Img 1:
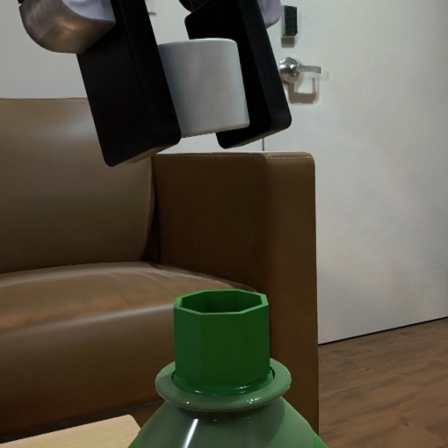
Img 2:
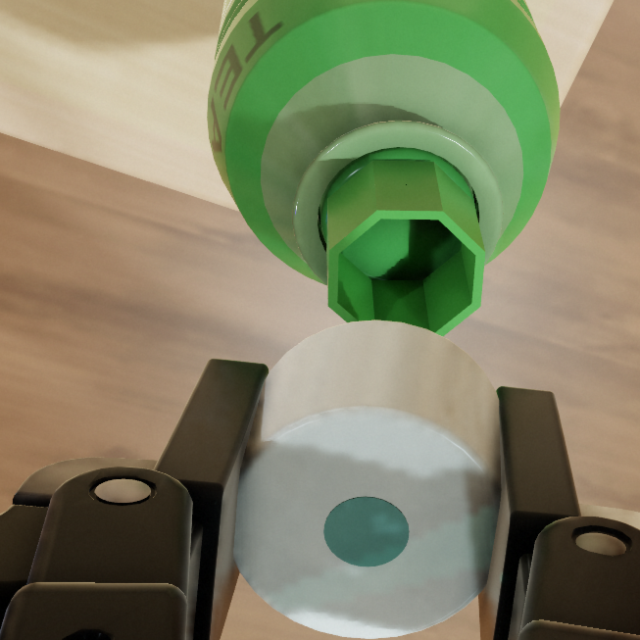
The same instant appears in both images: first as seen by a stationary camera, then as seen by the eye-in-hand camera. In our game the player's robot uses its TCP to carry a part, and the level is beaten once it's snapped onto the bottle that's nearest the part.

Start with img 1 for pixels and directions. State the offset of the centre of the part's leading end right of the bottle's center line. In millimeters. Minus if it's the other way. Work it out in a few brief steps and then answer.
Leading end at (189, 136), bottle at (221, 300)
Gap along the axis ≈ 41.0 mm
Pushed straight on, it lands at (194, 303)
Its miss has a component of 26.7 px left
Scale that way ≈ 4.04 px/mm
Offset = 26.7 / 4.04 = 6.6 mm
Answer: -6.6
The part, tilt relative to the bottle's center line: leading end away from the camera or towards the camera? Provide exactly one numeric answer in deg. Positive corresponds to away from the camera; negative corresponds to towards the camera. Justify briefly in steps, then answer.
If it were straight, the part would be seen about 91° from end-on
It's seen about 90° from end-on
Its back end leans 91 - 90 = 1° towards the camera, so its leading end points away from the camera
Answer: 1
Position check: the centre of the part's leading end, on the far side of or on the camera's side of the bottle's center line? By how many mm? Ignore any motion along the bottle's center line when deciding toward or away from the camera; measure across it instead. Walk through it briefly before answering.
Img 1: leading end at (189, 136), bottle at (221, 300)
Img 2: leading end at (379, 428), bottle at (406, 279)
Let g be the gap along the axis, d the offset away from img 1's camera, and s the offset to the right in img 1
s ≈ -6.6 mm
In img 1 it looks 39.1 mm out along the axis: 0.97 g + 0.26 d + 0.01 s = 39.1
In img 2 it looks -5.4 mm across the axis (right is positive): 0.79 d + 0.62 s = -5.4
Solving: g = 40.8 mm, d = -1.7 mm
Answer: Camera's side, 1.7 mm
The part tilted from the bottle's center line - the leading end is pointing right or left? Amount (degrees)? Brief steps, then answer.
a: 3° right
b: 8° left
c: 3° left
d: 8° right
Leading end at (189, 136)
20 mm back along its center line: (175, 54)
If it were straight, that would be at (186, 53)
The difference has a component of 11.5 px left
At about 4.17 px/mm, that's 11.5 / 4.17 = 2.8 mm
Its back end leans asin(2.8 / 20) = 8° that way, so its leading end points right
Answer: d
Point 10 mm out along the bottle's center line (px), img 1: (220, 261)
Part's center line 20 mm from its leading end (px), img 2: (367, 528)
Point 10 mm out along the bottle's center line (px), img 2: (411, 314)
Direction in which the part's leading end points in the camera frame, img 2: [-0.05, -0.42, 0.91]
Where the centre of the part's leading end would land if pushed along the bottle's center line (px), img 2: (367, 259)
